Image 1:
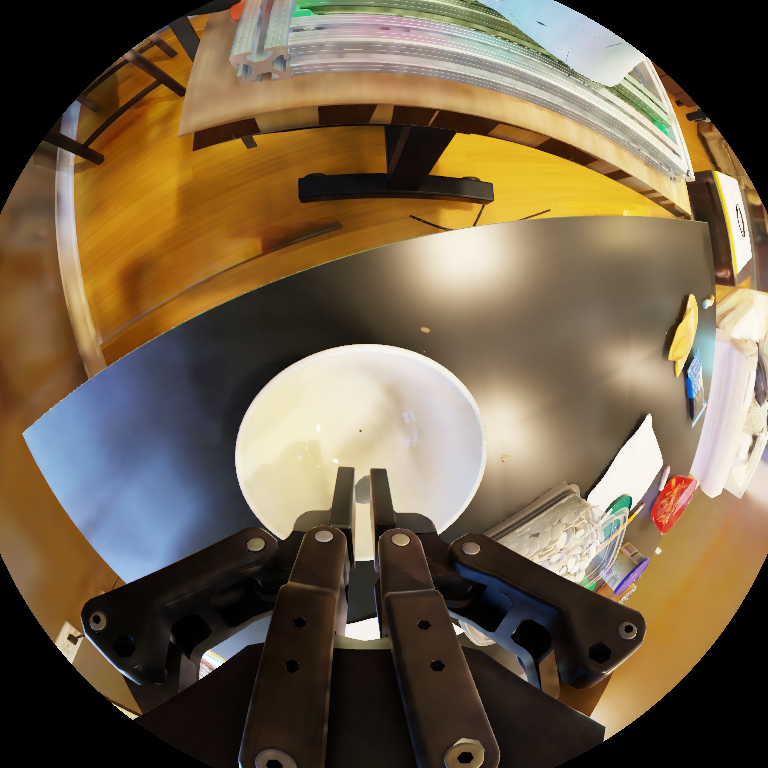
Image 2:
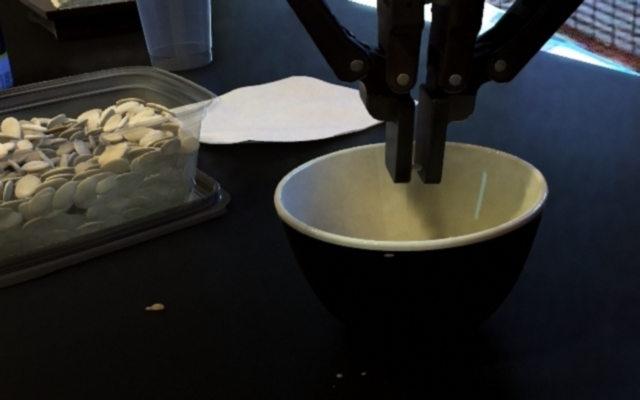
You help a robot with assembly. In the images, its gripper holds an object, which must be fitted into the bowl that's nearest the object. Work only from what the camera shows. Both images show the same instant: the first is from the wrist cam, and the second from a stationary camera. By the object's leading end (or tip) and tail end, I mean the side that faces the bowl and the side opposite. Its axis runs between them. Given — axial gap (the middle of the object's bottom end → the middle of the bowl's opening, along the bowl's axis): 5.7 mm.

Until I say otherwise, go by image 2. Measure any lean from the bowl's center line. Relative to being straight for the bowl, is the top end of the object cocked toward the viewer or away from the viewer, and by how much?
Away from the viewer, 17°
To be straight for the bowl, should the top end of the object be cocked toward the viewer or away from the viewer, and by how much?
Toward the viewer, 17°
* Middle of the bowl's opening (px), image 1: [366, 478]
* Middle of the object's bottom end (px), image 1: [366, 487]
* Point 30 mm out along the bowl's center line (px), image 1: [375, 527]
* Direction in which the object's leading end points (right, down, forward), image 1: [-0.12, -0.56, 0.82]
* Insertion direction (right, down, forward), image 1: [-0.16, -0.28, 0.95]
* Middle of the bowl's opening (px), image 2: [408, 184]
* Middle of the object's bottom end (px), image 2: [409, 171]
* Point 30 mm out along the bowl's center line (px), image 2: [406, 116]
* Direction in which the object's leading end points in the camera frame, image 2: [0.08, 0.99, 0.09]
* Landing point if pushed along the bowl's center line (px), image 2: [409, 183]
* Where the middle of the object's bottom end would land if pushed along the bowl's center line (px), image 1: [365, 480]
